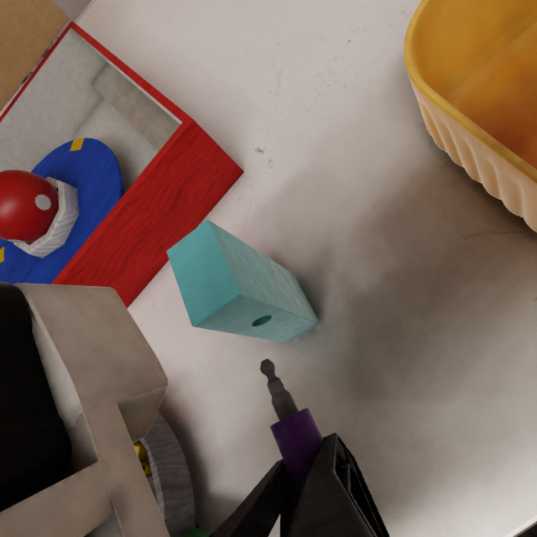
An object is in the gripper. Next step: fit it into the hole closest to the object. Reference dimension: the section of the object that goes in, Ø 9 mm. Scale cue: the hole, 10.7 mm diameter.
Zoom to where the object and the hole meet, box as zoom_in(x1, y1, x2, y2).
zoom_in(140, 300, 300, 460)
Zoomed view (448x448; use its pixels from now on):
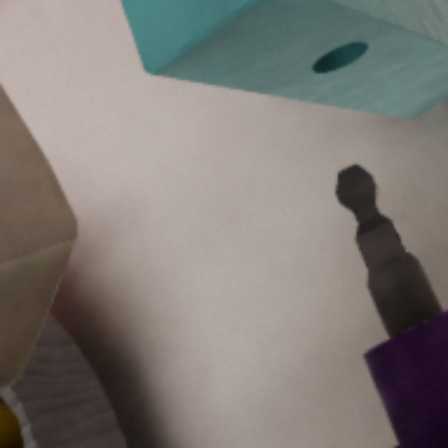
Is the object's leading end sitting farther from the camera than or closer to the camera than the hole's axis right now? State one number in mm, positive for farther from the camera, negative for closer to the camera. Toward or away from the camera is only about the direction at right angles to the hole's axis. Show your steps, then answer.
Leading end at (348, 168), hole at (340, 57)
Gap along the axis ≈ 20.2 mm
Pushed straight in, it lands at (300, 57)
Its miss has a component of 16.5 px closer to the camera
Scale that way ≈ 1.97 px/mm
Offset = 16.5 / 1.97 = 8.4 mm
=> -8.4
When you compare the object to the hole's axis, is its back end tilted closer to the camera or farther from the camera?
Farther
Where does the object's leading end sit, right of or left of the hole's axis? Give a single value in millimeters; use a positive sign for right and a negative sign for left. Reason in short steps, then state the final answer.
Leading end at (348, 168), hole at (340, 57)
Gap along the axis ≈ 20.2 mm
Pushed straight in, it lands at (300, 57)
Its miss has a component of 36.1 px left
Scale that way ≈ 5.84 px/mm
Offset = 36.1 / 5.84 = 6.2 mm
=> -6.2
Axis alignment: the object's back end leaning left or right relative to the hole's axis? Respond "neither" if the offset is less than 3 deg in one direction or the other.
neither
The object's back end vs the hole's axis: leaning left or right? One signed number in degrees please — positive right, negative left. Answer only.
0
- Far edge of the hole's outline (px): (343, 66)
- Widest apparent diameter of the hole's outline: 61 px
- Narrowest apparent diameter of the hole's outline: 20 px
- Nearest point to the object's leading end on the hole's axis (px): (387, 163)
